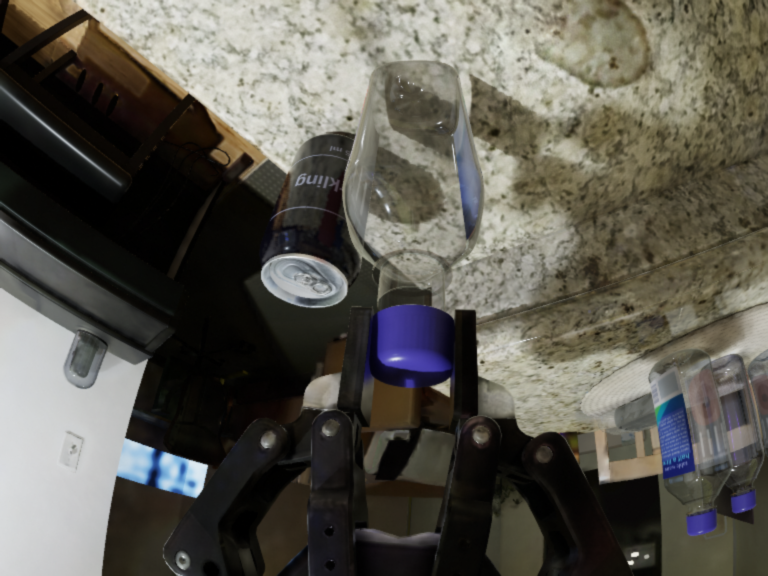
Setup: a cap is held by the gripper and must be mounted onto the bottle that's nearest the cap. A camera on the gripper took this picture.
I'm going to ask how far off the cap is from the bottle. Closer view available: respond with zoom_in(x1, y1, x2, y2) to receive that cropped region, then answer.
zoom_in(310, 220, 470, 380)
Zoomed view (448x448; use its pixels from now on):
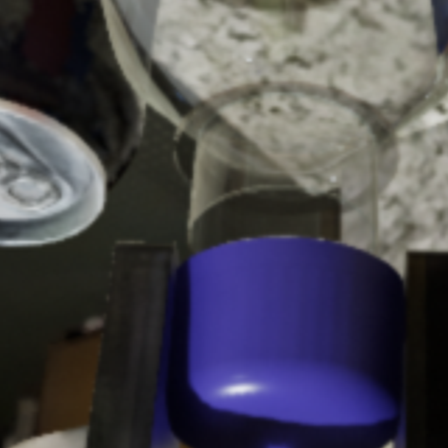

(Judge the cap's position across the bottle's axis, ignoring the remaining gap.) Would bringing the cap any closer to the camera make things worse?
No

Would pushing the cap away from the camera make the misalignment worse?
Yes
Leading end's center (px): [287, 295]
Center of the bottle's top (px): [283, 244]
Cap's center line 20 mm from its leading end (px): [283, 440]
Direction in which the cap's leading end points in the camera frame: [0.06, -0.84, 0.55]
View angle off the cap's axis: 63°
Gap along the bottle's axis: 7 mm
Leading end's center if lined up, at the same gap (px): [282, 288]
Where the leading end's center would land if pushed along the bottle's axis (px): [288, 251]
